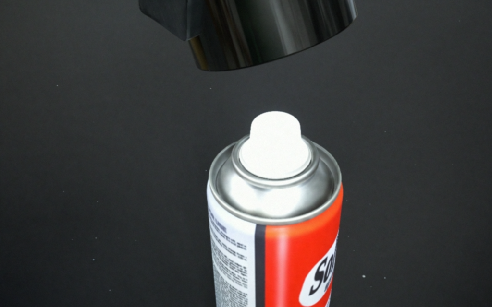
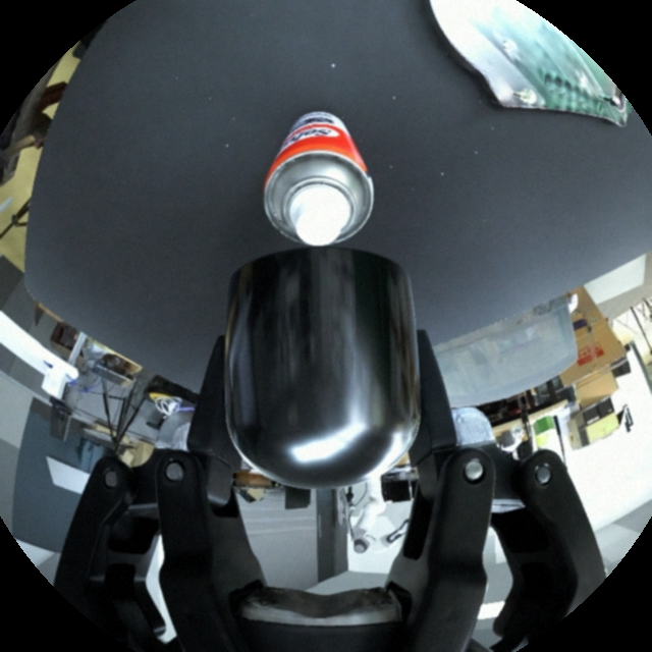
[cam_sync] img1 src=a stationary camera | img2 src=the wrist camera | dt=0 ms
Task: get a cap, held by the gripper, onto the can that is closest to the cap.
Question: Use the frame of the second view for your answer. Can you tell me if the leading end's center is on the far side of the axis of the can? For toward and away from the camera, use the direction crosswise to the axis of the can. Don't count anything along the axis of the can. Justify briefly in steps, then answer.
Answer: The second view: leading end at (319, 293), can at (318, 228)
The first view: leading end at (274, 37), can at (275, 124)
Let g be the gap along the axis, d the offset away from the second view's camera, and s the offset to the right in the second view
s ≈ 0.3 mm
In the second view it looks 18.7 mm out along the axis: 0.53 g + 0.85 d = 18.7
In the first view it looks 27.3 mm out along the axis: 0.8 g + 0.39 d - 0.45 s = 27.3
Solving: g = 33.9 mm, d = 0.9 mm
So: yes

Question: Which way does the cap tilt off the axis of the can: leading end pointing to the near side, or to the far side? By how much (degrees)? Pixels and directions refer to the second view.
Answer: near side, 22°

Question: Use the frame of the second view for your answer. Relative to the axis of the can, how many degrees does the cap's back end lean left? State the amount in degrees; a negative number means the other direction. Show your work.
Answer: Leading end at (319, 293)
50 mm back along its center line: (325, 467)
If it were straight, that would be at (321, 477)
The difference has a component of 5.7 px right
At about 4.2 px/mm, that's 5.7 / 4.2 = 1.4 mm
Its back end leans asin(1.4 / 50) = 2° that way, so its leading end points left
So: -2

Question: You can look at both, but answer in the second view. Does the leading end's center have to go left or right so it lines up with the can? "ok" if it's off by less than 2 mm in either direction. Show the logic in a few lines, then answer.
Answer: Leading end at (319, 293), can at (318, 228)
Gap along the axis ≈ 33.7 mm
Pushed straight on, it lands at (319, 230)
Its miss has a component of 0.9 px right
Scale that way ≈ 2.59 px/mm
Offset = 0.9 / 2.59 = 0.3 mm
So: ok
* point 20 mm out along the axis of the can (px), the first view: (276, 75)
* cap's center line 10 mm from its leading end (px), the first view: (265, 7)
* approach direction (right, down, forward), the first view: [0.02, 0.77, 0.64]
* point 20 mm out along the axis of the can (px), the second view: (318, 261)
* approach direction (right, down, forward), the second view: [-0.02, -0.81, 0.59]
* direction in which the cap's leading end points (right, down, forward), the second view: [-0.04, -0.97, 0.24]
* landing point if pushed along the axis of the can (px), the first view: (273, 123)

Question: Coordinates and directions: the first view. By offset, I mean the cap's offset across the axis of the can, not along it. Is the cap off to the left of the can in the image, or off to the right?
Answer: It's off to the left.

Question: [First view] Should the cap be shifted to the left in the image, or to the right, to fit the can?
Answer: It should be shifted to the right.

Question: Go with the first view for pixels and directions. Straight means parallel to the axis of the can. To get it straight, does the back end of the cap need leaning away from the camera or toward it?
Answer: Toward the camera

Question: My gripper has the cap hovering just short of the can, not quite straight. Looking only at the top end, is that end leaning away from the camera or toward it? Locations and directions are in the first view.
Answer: Away from the camera.
